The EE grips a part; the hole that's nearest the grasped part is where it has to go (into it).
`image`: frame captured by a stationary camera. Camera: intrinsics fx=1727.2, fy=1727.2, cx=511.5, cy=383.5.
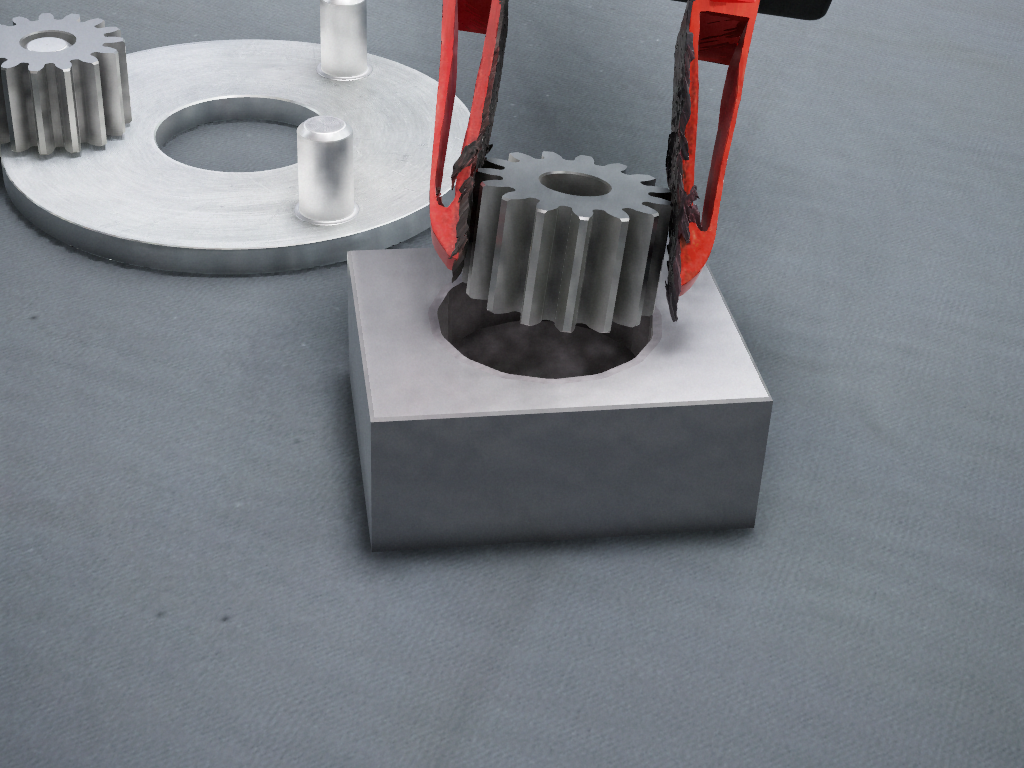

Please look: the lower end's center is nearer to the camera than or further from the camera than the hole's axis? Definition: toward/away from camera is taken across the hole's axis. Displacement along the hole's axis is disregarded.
further
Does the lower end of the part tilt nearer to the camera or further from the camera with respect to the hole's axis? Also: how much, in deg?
9° nearer
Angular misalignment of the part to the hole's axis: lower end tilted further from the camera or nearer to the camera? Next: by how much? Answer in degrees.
9° nearer
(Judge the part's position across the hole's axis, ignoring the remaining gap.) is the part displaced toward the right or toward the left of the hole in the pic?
toward the right
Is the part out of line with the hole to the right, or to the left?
right
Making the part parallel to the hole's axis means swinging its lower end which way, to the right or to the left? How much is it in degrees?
5° right
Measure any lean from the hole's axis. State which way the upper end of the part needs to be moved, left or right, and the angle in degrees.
Left, 5 degrees
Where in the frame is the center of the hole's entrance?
[545, 318]
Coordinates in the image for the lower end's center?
[558, 293]
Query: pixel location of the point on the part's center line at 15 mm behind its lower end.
[568, 229]
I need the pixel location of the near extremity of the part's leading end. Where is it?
[557, 332]
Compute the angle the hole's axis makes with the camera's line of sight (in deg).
58
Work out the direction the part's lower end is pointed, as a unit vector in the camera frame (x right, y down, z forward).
[-0.13, 0.90, 0.42]
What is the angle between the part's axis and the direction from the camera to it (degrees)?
68
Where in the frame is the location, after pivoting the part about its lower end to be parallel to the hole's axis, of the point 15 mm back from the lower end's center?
[561, 233]
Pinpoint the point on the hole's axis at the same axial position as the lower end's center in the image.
[546, 301]
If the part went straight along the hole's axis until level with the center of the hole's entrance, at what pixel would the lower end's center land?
[557, 311]
